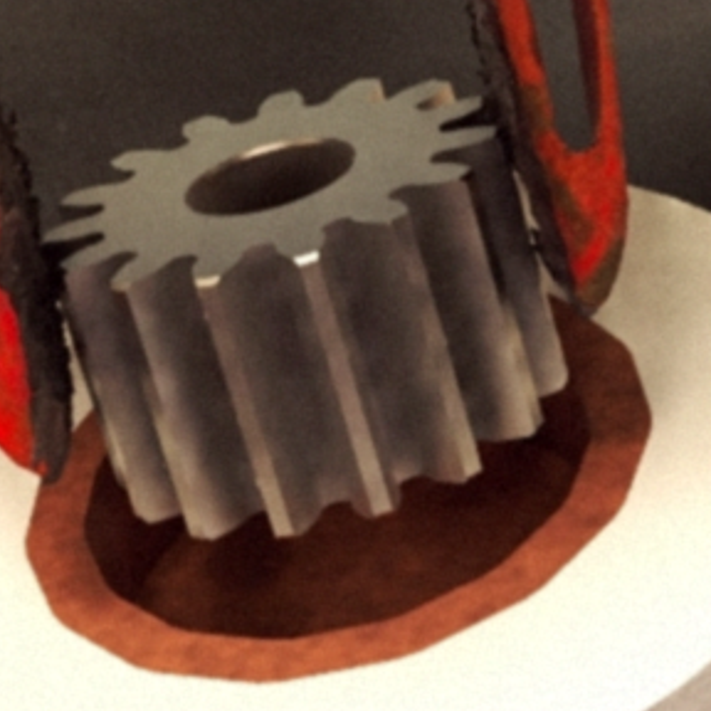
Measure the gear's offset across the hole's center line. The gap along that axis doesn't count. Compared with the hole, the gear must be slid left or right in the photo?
Left
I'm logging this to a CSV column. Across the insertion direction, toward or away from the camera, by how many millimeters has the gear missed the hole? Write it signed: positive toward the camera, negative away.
1.0
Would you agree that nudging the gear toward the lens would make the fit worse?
Yes
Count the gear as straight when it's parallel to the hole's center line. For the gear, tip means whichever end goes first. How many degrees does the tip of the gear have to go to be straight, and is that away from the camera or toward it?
10.9°, away from the camera
